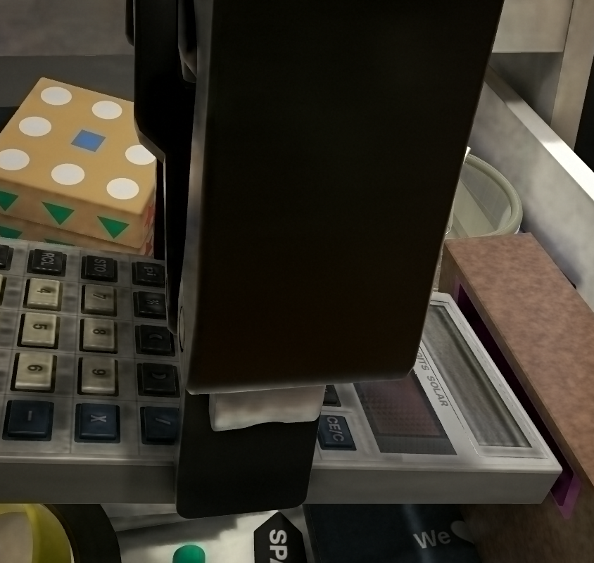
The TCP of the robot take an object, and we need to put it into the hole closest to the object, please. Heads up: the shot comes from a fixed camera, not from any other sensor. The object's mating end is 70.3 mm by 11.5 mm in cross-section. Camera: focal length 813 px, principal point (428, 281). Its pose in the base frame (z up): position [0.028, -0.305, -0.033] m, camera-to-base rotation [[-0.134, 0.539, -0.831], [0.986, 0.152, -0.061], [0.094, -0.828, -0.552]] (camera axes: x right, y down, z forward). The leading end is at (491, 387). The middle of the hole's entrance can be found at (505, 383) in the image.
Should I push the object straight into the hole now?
No. Tilt the object's tail end 11 deg toward the bottom of the picture and 10 deg to the far side, pivoting on its leading end. Twist it 3 deg clockwise, as seen from its tail end. Then slide it straight in.

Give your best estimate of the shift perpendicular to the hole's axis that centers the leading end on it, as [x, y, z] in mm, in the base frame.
[-0.2, -0.1, 0.2]

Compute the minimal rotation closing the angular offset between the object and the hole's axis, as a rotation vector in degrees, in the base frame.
[13, 6, 0]

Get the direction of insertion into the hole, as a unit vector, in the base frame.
[-0.43, 0.90, 0.00]

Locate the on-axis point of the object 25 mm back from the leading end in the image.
(398, 380)

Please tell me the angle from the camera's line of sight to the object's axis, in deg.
59

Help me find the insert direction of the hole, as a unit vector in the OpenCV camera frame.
[0.95, -0.09, 0.30]

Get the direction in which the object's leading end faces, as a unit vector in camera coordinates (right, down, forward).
[0.89, 0.12, 0.43]

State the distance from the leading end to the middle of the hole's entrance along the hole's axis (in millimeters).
3.7

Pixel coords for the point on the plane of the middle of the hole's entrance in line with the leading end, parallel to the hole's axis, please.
(505, 385)

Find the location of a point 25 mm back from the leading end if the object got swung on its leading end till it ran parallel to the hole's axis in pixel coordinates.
(393, 401)
